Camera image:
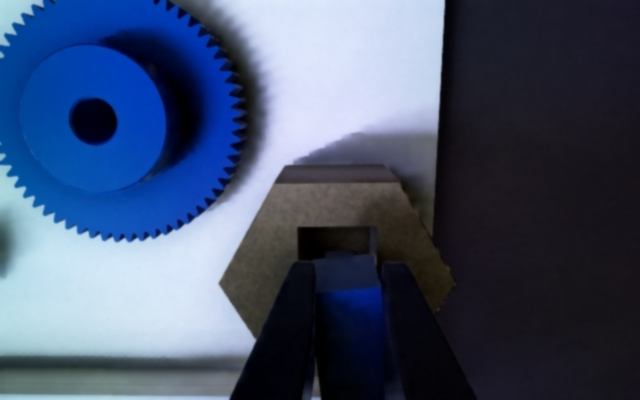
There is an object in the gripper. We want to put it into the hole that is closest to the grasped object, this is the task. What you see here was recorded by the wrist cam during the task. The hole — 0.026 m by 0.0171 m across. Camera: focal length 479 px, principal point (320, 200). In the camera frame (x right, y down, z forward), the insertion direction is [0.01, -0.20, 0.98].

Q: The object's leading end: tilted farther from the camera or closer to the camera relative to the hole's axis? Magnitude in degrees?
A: Closer, 2°
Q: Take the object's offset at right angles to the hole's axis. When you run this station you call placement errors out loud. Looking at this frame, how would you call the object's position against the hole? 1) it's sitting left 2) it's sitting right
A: 2
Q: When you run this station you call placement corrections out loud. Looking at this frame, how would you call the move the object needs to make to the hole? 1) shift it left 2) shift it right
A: 1
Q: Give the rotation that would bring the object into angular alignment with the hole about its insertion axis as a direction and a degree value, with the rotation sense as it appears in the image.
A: clockwise 6 deg
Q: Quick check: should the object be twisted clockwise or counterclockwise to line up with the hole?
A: clockwise
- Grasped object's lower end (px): (347, 285)
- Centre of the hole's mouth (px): (337, 283)
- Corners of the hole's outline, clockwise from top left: (297, 226), (377, 226), (375, 338), (299, 338)
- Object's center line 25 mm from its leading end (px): (350, 345)
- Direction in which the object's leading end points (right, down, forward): [0.04, -0.23, 0.97]
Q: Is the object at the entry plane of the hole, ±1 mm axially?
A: Yes
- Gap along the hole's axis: 0.7 mm
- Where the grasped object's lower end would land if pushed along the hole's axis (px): (347, 284)
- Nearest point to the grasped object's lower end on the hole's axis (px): (337, 284)
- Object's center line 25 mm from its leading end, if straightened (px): (354, 340)
